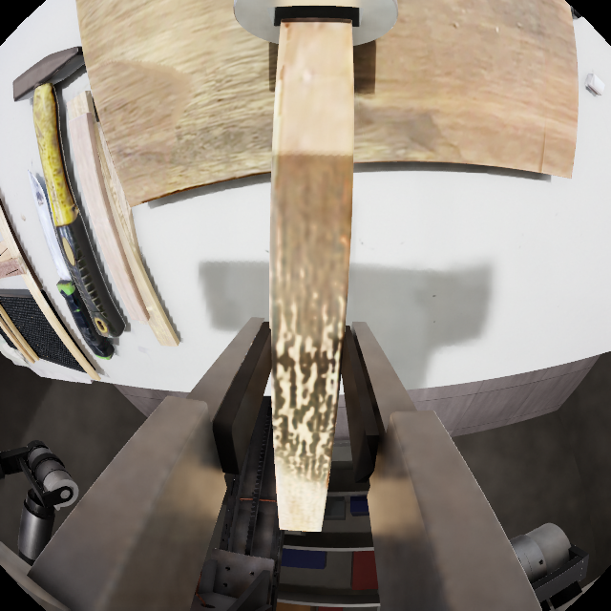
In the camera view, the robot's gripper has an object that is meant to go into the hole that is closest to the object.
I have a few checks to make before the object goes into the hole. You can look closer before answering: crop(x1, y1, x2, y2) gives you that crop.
crop(140, 0, 430, 290)
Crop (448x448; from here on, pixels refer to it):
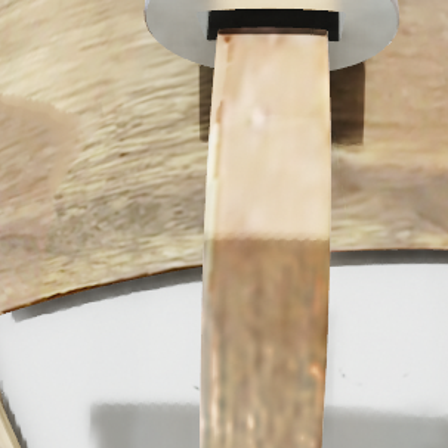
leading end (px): (272, 34)
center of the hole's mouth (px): (271, 24)
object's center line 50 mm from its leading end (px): (266, 258)
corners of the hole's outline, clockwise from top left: (195, 11), (346, 12), (340, 41), (206, 40)
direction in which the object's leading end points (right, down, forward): [0.03, -0.96, -0.28]
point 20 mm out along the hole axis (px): (269, 106)

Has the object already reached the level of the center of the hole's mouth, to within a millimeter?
yes
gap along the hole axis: 0 mm
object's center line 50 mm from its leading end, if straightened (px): (265, 264)
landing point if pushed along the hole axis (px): (272, 33)

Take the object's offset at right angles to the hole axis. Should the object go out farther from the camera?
No

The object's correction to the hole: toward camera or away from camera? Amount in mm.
Toward camera, 4 mm.

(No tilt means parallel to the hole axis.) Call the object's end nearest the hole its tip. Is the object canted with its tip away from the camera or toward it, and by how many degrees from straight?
Tip away from the camera, 8°

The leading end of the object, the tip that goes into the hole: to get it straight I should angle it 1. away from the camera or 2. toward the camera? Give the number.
2

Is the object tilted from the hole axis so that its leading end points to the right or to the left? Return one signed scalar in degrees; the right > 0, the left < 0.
0
